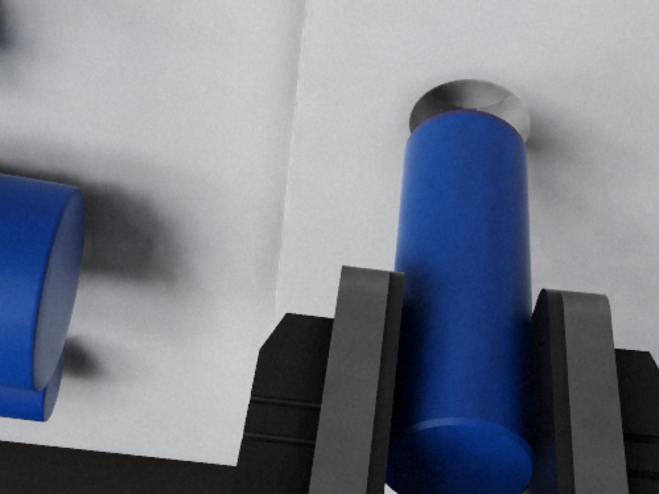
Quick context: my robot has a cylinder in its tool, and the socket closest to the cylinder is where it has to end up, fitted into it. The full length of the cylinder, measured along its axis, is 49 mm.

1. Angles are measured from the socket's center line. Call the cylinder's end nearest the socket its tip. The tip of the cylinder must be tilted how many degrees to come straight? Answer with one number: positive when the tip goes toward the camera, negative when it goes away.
+3°

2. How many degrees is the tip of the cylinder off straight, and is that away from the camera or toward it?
3°, away from the camera

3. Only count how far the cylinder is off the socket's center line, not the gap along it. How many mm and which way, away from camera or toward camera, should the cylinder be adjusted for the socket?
4 mm away from the camera.
